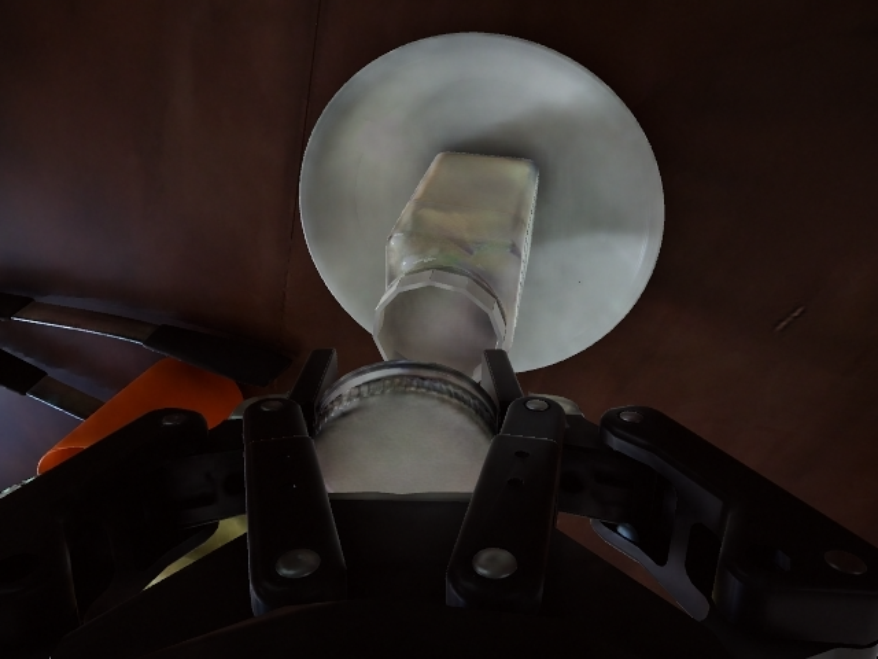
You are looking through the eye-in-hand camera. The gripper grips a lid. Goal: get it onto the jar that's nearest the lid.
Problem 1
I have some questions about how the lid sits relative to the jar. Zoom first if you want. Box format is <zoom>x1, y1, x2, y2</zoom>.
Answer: <zoom>230, 120, 630, 520</zoom>
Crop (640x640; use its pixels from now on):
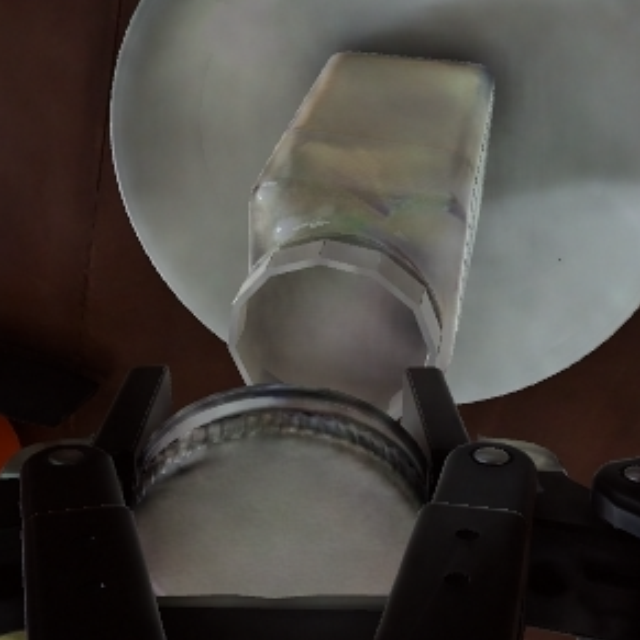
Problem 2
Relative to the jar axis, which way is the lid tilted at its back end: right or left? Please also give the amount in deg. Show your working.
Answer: Leading end at [283, 499]
10 mm back along its center line: [280, 550]
If it were straight, that would be at [267, 548]
The difference has a component of 13.4 px right
At about 7.18 px/mm, that's 13.4 / 7.18 = 1.9 mm
Its back end leans asin(1.9 / 10) = 11° that way, so its leading end points left
=> 11° right
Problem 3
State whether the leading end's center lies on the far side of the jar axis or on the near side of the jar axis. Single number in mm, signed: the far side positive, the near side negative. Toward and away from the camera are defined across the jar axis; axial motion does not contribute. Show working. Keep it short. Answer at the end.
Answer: Leading end at [283, 499], jar at [330, 350]
Gap along the axis ≈ 40.4 mm
Pushed straight on, it lands at [335, 344]
Its miss has a component of 7.6 px to the near side
Scale that way ≈ 4.44 px/mm
Offset = 7.6 / 4.44 = 1.7 mm
=> -1.7
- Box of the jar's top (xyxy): [227, 259, 435, 432]
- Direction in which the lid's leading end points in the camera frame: [0.00, -0.57, 0.82]
